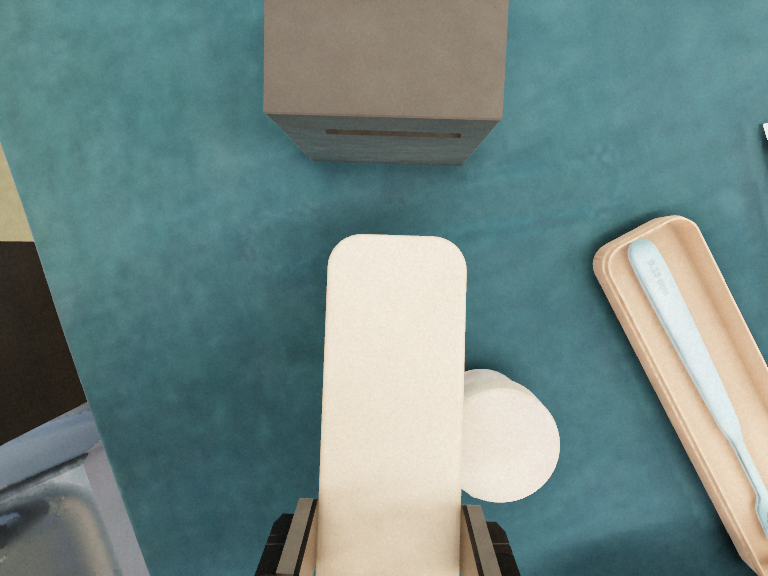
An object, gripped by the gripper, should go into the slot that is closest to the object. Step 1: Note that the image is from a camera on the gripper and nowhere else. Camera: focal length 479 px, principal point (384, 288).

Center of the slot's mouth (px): (393, 133)
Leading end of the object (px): (398, 235)
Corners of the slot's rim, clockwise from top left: (323, 129), (462, 133), (459, 138), (326, 134)
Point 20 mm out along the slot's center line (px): (391, 186)
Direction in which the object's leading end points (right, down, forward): [0.03, -1.00, 0.05]

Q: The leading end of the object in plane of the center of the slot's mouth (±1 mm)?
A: No
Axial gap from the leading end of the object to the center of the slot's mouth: 39 mm
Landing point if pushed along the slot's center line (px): (402, 126)
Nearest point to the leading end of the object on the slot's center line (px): (389, 235)

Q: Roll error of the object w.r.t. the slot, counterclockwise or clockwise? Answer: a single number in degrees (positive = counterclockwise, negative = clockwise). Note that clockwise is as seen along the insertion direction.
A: -1

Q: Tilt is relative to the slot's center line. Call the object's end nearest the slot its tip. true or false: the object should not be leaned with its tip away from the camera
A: true

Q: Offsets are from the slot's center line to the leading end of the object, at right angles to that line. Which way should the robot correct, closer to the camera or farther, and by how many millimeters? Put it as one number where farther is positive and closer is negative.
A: +12 mm

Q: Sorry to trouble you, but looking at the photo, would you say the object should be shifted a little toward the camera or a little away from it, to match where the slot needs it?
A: away

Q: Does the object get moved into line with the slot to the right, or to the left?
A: left

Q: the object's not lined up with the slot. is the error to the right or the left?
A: to the right
